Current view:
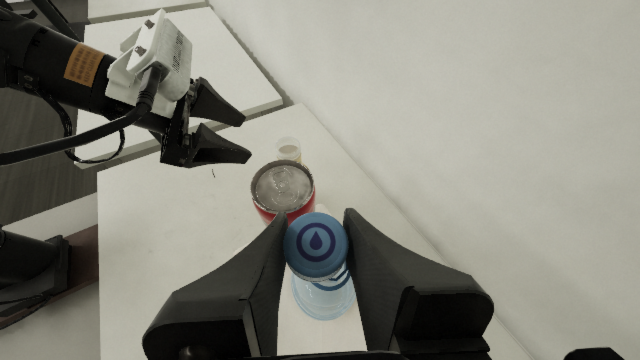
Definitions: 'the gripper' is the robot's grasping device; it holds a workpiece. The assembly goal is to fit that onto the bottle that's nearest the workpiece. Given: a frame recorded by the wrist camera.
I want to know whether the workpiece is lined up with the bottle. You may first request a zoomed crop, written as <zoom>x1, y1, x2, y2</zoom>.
<zoom>250, 200, 360, 310</zoom>
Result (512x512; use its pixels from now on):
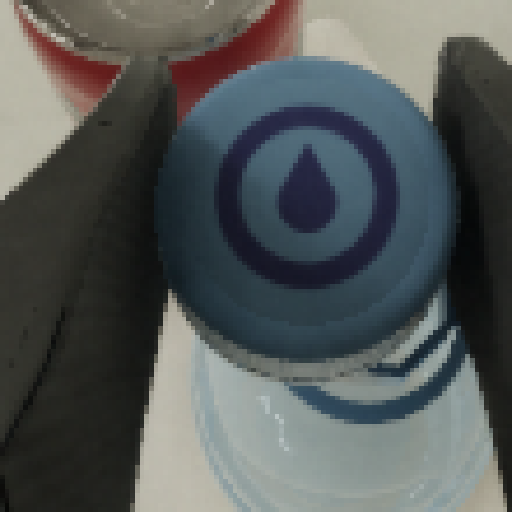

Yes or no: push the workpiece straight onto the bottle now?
No. Move the workpiece 9.1 mm to the right and 1.5 mm toward the top of the picture. Then slide it straight on.

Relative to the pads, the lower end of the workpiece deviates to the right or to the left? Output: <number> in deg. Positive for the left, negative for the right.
0
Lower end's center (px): (305, 228)
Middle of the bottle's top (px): (370, 279)
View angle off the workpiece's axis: 15 degrees
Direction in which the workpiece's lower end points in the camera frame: [-0.03, 0.55, 0.83]

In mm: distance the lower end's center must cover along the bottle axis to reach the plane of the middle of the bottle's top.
Can't tell exactly when looking along the axis: about 18 to 33 mm. A side view would settle it.
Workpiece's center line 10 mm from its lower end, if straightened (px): (306, 200)
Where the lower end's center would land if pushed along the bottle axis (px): (303, 290)
